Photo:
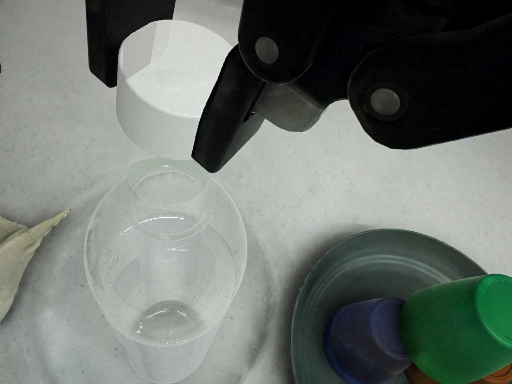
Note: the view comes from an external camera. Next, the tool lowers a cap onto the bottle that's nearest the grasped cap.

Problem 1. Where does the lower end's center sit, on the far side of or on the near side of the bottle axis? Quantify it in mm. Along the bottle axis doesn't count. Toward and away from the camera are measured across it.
far side, 2 mm

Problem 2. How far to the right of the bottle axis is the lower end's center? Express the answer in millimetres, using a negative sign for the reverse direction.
1

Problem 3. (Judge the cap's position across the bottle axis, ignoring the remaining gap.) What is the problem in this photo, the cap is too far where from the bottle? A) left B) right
B

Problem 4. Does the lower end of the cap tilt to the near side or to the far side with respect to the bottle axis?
far side

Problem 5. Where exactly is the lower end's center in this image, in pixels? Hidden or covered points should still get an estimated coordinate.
(174, 112)

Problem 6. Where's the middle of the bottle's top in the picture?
(169, 195)

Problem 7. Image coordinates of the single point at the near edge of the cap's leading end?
(173, 160)

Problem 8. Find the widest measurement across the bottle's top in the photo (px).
97 px

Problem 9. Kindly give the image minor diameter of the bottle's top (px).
82 px

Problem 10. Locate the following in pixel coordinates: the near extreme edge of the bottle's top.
(168, 239)

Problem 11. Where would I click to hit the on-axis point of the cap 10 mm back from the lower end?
(181, 87)

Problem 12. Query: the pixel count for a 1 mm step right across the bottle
2.9

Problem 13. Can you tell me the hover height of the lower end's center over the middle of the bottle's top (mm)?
42 mm

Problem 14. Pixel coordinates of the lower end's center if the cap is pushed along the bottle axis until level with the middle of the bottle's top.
(172, 191)

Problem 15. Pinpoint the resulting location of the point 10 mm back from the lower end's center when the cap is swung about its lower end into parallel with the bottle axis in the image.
(175, 85)

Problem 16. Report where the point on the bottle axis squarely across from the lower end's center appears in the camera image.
(170, 116)

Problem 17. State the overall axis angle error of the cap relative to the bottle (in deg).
8°
